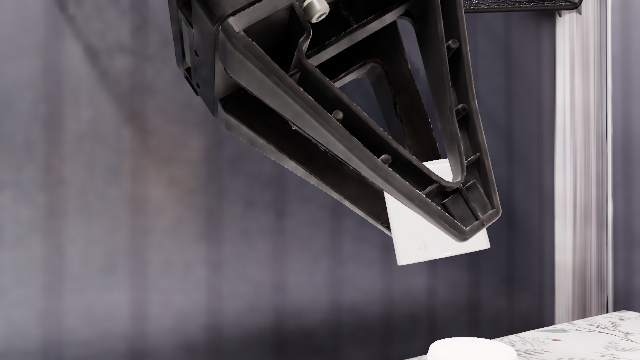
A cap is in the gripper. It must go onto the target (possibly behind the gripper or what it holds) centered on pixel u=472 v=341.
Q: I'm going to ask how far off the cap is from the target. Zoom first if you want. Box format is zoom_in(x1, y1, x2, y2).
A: zoom_in(360, 180, 540, 360)
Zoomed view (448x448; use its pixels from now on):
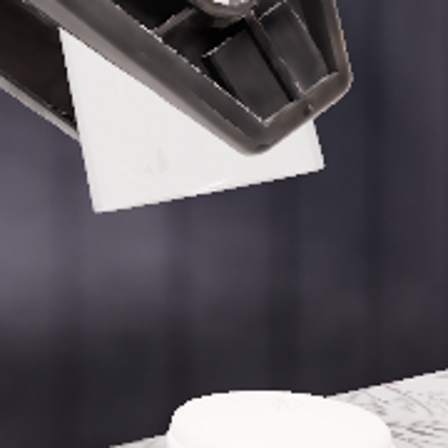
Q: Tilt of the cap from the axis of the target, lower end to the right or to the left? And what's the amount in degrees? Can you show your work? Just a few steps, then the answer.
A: Lower end at [208, 190]
10 mm back along its center line: [188, 104]
If it were straight, that would be at [207, 102]
The difference has a component of 19.5 px to the left
At about 8.99 px/mm, that's 19.5 / 8.99 = 2.2 mm
Its rear end leans asin(2.2 / 10) = 13° that way, so its lower end points to the right
Answer: 13° right
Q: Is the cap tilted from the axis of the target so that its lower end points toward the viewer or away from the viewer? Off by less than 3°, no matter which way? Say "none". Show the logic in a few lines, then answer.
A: If it were straight, the cap would be seen about 83° from end-on
It's seen about 91° from end-on
Its rear end leans 91 - 83 = 8° away from the viewer, so its lower end points toward the viewer
Answer: Toward
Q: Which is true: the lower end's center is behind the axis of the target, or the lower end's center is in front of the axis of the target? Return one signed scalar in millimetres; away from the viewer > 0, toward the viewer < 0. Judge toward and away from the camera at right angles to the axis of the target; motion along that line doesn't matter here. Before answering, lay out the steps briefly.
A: Lower end at [208, 190], target at [279, 402]
Gap along the axis ≈ 21.4 mm
Pushed straight on, it lands at [208, 380]
Its miss has a component of 18.4 px away from the viewer
Scale that way ≈ 2.35 px/mm
Offset = 18.4 / 2.35 = 7.8 mm
Answer: 7.8
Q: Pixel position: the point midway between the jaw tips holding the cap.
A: [235, 126]
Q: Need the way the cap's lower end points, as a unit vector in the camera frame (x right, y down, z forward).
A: [0.18, 0.97, -0.18]
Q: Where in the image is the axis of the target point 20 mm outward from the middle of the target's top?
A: [278, 214]
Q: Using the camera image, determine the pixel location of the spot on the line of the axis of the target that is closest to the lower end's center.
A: [278, 201]
